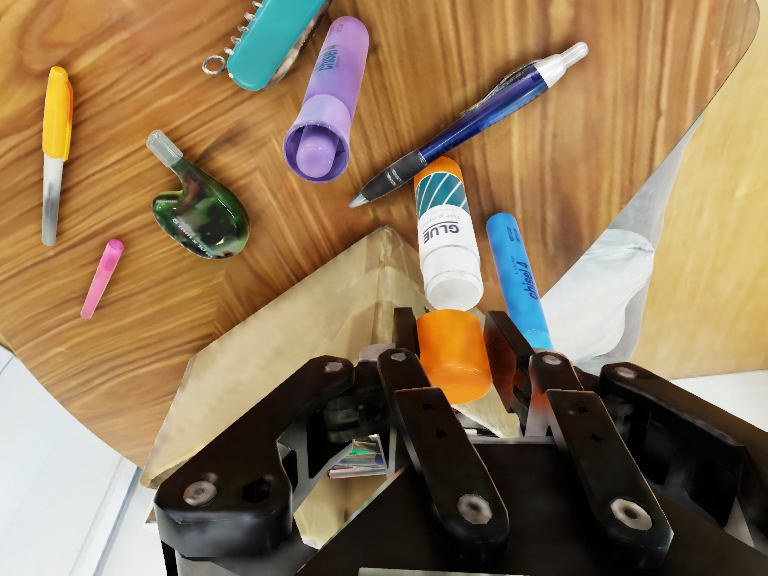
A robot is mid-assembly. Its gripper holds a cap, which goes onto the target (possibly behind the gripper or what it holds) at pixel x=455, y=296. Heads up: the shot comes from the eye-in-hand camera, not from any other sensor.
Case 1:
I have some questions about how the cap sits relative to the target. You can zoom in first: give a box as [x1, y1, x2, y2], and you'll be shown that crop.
[370, 250, 530, 410]
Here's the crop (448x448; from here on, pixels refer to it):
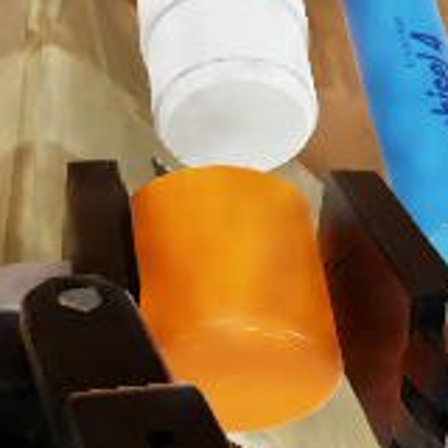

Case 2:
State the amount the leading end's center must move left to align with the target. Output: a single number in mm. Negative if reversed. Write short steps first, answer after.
Leading end at (211, 226), target at (238, 130)
Gap along the axis ≈ 18.3 mm
Pushed straight on, it lands at (202, 133)
Its miss has a component of 35.7 px left
Scale that way ≈ 6.7 px/mm
Offset = 35.7 / 6.7 = 5.3 mm
=> -5.3
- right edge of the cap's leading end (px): (312, 215)
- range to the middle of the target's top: 18.4 cm
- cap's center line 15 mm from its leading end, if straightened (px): (220, 314)
